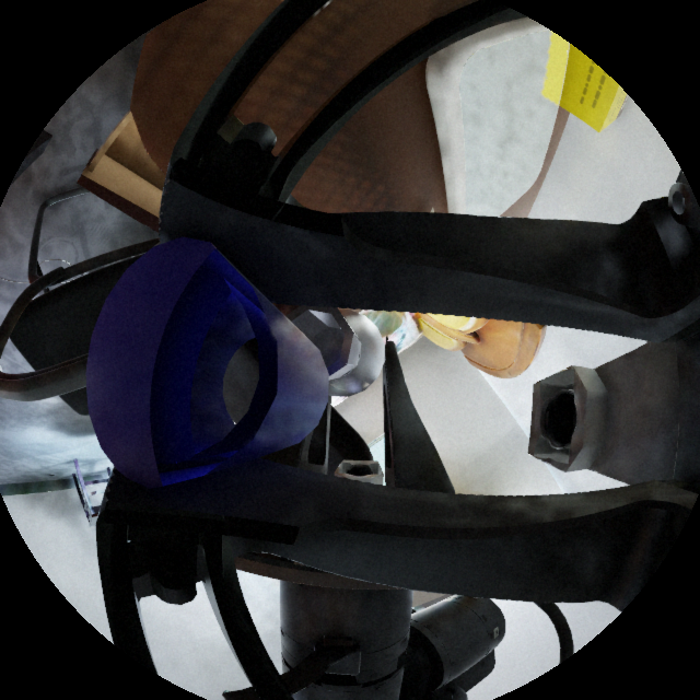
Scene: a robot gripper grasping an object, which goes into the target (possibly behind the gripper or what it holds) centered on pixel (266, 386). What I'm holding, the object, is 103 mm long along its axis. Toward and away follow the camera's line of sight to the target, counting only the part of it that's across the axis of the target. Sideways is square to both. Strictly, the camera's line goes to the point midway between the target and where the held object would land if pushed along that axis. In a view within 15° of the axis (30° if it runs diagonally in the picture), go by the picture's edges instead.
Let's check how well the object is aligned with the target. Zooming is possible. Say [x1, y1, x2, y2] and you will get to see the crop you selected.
[120, 140, 510, 530]
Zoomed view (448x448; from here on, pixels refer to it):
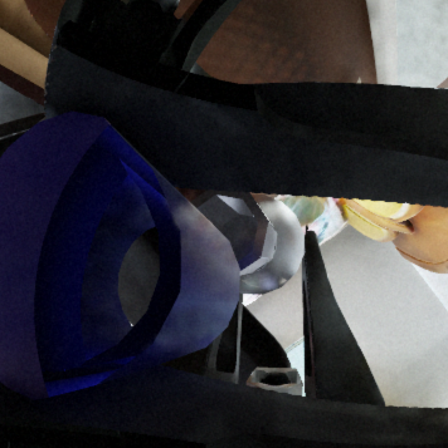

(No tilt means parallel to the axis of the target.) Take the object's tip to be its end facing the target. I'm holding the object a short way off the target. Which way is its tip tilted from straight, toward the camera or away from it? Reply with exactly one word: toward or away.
toward

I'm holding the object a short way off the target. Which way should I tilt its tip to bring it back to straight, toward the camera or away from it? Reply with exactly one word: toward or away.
away

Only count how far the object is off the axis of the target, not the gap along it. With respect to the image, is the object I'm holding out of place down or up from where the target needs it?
up

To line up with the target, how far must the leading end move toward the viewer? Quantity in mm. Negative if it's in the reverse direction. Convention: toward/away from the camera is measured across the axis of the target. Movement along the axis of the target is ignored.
-0.4

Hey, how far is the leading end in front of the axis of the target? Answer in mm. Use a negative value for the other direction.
0.4
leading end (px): [221, 230]
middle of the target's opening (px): [168, 282]
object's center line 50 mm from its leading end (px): [263, 246]
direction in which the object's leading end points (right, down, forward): [-0.12, -0.07, -0.99]
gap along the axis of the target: 7.2 mm
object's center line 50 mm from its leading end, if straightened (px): [263, 271]
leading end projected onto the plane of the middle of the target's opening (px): [206, 215]
